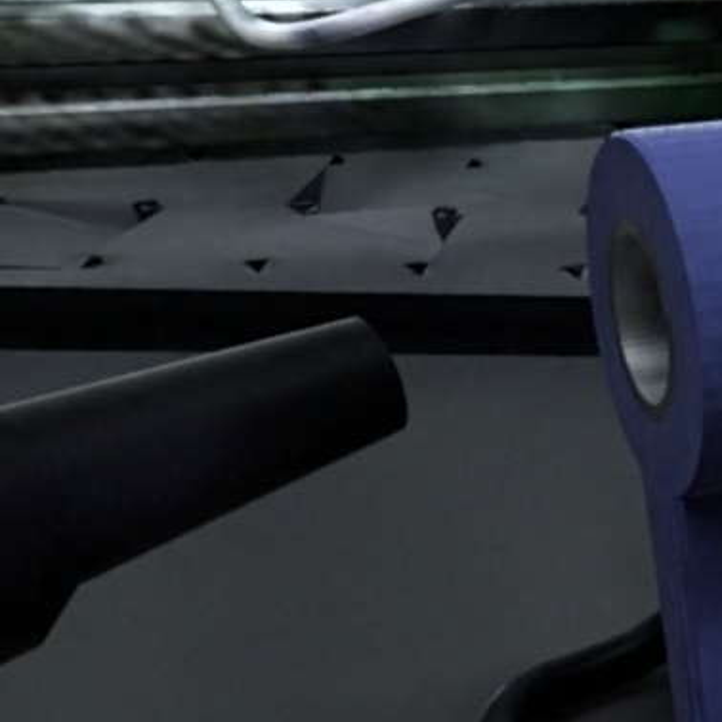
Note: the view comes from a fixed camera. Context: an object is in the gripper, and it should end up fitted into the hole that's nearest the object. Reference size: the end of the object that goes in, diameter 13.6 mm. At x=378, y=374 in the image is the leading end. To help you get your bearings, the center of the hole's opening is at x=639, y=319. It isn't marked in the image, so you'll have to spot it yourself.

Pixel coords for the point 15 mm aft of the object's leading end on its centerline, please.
x=194, y=443

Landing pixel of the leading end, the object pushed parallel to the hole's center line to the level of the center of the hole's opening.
x=651, y=331

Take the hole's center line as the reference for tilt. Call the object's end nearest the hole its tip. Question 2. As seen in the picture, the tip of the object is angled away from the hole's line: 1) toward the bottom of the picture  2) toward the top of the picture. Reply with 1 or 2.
2

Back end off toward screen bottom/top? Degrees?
Toward screen bottom, 12°

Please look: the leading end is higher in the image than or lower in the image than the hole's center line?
Lower

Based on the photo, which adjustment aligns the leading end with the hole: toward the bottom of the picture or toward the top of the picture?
Up

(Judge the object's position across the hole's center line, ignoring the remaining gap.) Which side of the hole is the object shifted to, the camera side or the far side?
The camera side, 3 mm.

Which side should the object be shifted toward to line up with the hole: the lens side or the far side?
the far side

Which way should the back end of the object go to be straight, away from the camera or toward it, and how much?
Away from the camera, 11 degrees.

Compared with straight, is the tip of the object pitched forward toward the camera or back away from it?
The tip is pitched back away from the camera.

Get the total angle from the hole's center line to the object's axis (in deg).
16
